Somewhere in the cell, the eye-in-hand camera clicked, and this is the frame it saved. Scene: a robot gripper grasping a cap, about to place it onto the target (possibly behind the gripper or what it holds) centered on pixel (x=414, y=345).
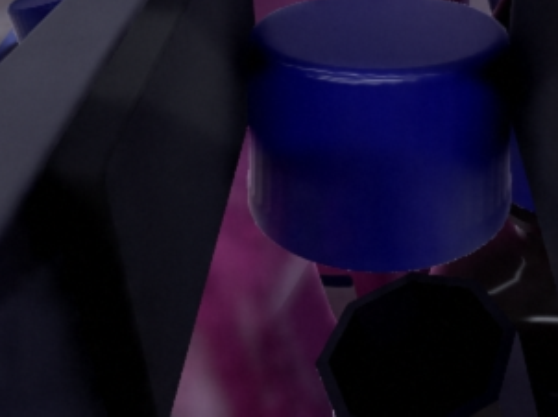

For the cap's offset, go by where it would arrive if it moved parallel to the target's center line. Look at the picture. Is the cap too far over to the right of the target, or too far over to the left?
right

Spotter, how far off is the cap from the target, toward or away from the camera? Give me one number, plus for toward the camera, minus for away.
-3.8 mm

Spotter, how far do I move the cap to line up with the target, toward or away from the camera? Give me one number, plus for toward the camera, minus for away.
+3.8 mm

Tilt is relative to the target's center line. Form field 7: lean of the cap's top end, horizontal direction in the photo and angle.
Right, 15°

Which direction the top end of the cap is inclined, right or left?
It is inclined to the right.

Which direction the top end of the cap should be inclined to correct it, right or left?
It should be inclined to the left.

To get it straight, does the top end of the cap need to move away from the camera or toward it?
Toward
